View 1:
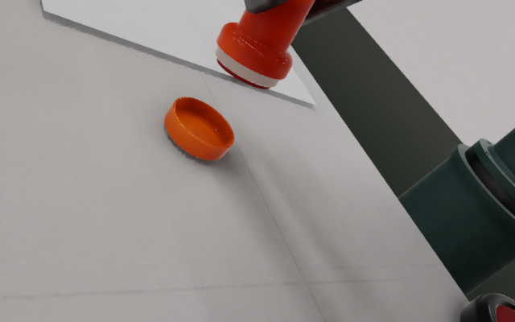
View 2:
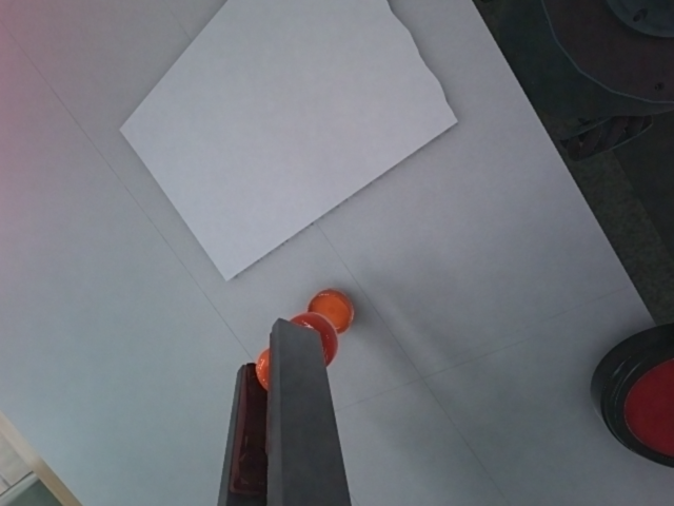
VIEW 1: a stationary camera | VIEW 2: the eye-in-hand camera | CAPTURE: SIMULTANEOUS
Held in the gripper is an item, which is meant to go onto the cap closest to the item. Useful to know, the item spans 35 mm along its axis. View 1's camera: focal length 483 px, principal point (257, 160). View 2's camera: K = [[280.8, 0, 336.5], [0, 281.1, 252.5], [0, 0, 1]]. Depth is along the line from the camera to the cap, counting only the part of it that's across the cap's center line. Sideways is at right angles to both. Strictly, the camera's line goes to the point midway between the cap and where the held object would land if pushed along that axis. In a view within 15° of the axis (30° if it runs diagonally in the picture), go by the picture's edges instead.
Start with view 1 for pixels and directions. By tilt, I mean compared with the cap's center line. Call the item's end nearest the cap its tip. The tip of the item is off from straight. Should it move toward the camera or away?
away

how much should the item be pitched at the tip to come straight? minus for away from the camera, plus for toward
-5°

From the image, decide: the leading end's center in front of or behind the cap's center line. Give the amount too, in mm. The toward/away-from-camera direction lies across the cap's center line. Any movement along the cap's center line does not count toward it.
2 mm behind

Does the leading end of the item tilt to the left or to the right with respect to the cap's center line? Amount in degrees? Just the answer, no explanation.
9° right

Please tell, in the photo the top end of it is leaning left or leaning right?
left
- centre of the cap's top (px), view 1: (205, 121)
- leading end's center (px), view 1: (243, 72)
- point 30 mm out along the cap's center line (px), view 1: (254, 56)
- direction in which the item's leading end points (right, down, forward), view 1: [-0.47, 0.78, 0.41]
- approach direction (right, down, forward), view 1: [-0.58, 0.66, 0.48]
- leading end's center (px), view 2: (317, 334)
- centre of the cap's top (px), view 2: (328, 315)
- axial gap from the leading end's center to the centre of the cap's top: 23 mm
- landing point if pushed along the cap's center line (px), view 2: (329, 312)
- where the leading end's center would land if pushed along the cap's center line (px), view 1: (207, 120)
